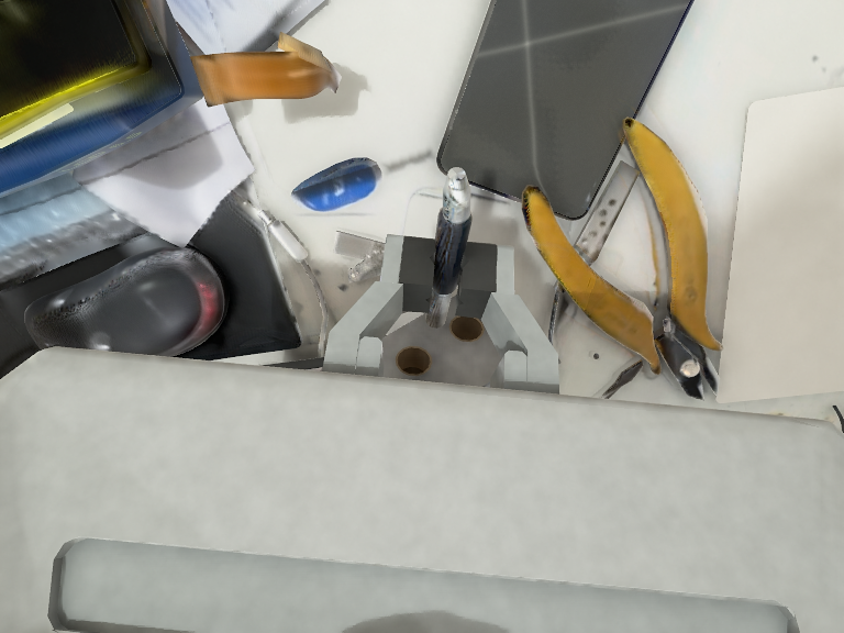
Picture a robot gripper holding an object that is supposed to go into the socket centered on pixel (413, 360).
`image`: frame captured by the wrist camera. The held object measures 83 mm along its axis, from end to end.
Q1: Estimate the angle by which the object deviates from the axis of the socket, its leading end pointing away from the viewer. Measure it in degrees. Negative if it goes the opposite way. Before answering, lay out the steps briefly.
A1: If it were straight, the object would be seen about 33° from end-on
It's seen about 24° from end-on
Its rear end leans 33 - 24 = 9° toward the viewer, so its leading end points away from the viewer
Answer: 9
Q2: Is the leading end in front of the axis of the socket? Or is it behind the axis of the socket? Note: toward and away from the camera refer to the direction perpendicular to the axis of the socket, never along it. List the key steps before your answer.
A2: Leading end at (435, 320), socket at (413, 360)
Gap along the axis ≈ 14.0 mm
Pushed straight in, it lands at (433, 338)
Its miss has a component of 23.6 px away from the viewer
Scale that way ≈ 2.16 px/mm
Offset = 23.6 / 2.16 = 10.9 mm
Answer: behind
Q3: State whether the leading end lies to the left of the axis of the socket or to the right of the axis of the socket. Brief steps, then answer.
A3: Leading end at (435, 320), socket at (413, 360)
Gap along the axis ≈ 14.0 mm
Pushed straight in, it lands at (433, 338)
Its miss has a component of 17.0 px to the right
Scale that way ≈ 2.48 px/mm
Offset = 17.0 / 2.48 = 6.9 mm
Answer: right
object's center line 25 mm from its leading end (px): (439, 290)
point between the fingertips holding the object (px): (448, 246)
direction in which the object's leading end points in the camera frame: [-0.03, 0.42, 0.91]
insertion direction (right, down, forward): [-0.05, 0.55, 0.84]
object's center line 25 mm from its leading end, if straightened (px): (440, 281)
